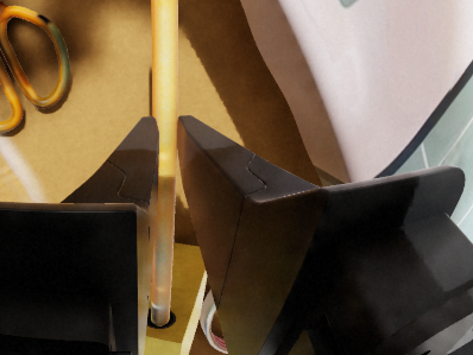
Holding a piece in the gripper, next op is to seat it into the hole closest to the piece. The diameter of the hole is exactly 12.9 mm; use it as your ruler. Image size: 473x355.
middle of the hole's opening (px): [158, 317]
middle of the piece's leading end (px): [160, 321]
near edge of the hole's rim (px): [157, 327]
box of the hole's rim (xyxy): [143, 308, 173, 327]
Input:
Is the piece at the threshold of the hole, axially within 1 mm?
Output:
yes
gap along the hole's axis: 1.0 mm
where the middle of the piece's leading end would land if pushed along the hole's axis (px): [159, 322]
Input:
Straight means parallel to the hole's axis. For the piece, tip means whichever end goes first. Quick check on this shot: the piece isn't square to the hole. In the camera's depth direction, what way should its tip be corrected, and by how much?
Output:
Toward the camera, 9°
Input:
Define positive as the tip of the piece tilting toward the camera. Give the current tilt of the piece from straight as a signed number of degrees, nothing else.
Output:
-9
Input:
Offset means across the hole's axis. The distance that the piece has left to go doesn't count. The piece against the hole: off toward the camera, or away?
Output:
toward the camera
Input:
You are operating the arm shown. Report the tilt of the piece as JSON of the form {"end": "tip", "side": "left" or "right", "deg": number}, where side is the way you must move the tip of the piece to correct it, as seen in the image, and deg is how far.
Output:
{"end": "tip", "side": "left", "deg": 3}
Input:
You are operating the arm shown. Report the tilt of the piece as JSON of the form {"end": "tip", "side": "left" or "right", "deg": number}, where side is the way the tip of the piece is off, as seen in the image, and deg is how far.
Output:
{"end": "tip", "side": "right", "deg": 3}
